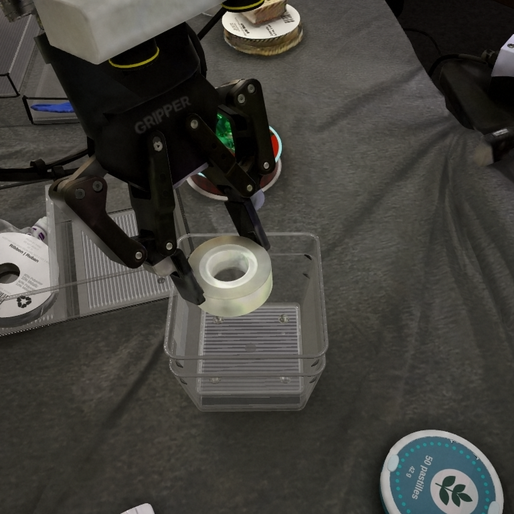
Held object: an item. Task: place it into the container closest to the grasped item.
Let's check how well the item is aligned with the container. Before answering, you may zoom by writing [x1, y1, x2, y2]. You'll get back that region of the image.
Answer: [90, 120, 410, 440]
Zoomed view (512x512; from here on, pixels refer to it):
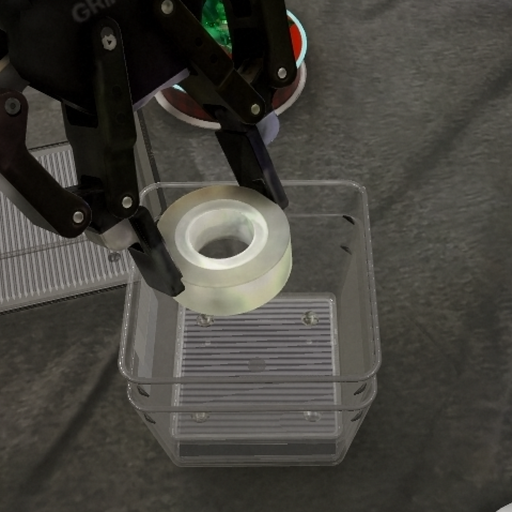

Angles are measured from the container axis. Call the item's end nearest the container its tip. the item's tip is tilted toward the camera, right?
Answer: yes

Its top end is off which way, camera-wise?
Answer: Away from the camera.

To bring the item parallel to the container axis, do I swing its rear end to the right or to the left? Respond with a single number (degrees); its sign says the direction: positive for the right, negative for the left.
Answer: 2

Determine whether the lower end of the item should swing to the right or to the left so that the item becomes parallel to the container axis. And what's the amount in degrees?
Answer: left, 2°

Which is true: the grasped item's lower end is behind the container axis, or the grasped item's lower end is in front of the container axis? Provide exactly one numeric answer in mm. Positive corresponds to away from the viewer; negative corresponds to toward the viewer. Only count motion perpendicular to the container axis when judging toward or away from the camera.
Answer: 4

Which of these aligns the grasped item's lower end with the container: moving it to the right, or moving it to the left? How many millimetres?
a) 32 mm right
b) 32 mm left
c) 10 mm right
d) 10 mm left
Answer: c

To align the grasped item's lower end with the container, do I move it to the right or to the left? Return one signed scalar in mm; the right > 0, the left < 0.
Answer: 10

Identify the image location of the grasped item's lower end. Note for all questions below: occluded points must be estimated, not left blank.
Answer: (226, 263)

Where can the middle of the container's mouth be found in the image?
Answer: (250, 272)

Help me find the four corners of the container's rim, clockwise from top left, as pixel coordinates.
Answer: (143, 185), (361, 182), (377, 374), (121, 377)

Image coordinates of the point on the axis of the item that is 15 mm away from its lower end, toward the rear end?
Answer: (222, 239)

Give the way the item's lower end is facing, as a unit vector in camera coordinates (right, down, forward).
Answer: [0.06, 0.67, 0.74]

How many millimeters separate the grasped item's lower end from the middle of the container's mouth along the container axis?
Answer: 2 mm
